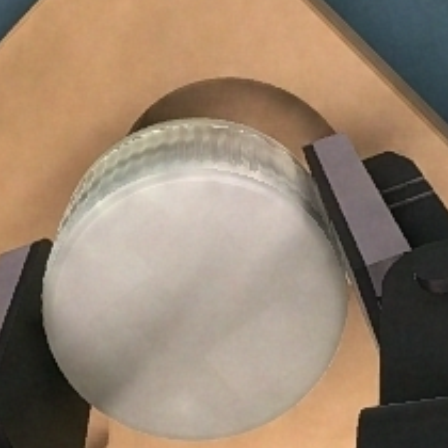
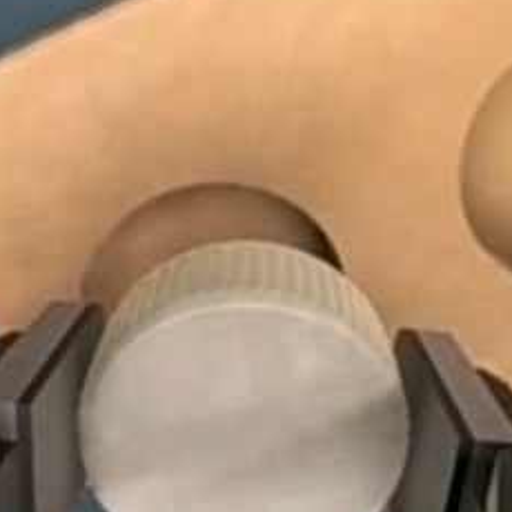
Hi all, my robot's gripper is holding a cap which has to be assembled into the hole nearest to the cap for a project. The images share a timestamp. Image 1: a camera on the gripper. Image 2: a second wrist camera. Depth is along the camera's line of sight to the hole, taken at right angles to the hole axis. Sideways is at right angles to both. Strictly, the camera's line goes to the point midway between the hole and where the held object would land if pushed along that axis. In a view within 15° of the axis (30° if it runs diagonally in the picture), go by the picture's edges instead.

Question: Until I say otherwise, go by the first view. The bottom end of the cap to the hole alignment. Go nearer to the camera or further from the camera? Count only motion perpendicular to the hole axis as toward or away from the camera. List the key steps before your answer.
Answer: The first view: leading end at [197, 246], hole at [232, 198]
The second view: leading end at [244, 382], hole at [214, 313]
Let g be the gap along the axis, d the offset away from the first view's camera, and s the offset to the right in the first view
s ≈ -2.4 mm
In the first view it looks 8.6 mm out along the axis: 0.39 g + 0.92 d + 0.02 s = 8.6
In the second view it looks 10.4 mm out along the axis: 0.46 g - 0.52 d - 0.72 s = 10.4
Solving: g = 19.9 mm, d = 1.0 mm
=> nearer
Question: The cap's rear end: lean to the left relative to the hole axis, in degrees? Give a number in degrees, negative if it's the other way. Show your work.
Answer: Leading end at [197, 246]
10 mm back along its center line: [197, 278]
If it were straight, that would be at [185, 276]
The difference has a component of 12.2 px to the right
At about 7.12 px/mm, that's 12.2 / 7.12 = 1.7 mm
Its rear end leans asin(1.7 / 10) = 10° that way, so its leading end points to the left
=> -10
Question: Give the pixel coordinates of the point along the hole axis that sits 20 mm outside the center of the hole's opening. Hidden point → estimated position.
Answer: [214, 246]
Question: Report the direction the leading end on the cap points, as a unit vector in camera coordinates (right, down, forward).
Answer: [-0.05, -0.20, 0.98]
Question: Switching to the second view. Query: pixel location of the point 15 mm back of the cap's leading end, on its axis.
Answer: [243, 436]
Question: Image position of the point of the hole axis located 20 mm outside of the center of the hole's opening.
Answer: [227, 377]
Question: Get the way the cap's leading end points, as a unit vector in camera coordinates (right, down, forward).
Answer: [0.04, -0.41, 0.91]
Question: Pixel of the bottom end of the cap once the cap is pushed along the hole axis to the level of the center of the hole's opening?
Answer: [229, 318]
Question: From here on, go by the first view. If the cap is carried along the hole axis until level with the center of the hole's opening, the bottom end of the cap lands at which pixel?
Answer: [218, 197]
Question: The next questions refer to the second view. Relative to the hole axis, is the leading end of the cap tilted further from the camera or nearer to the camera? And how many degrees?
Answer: further, 7°
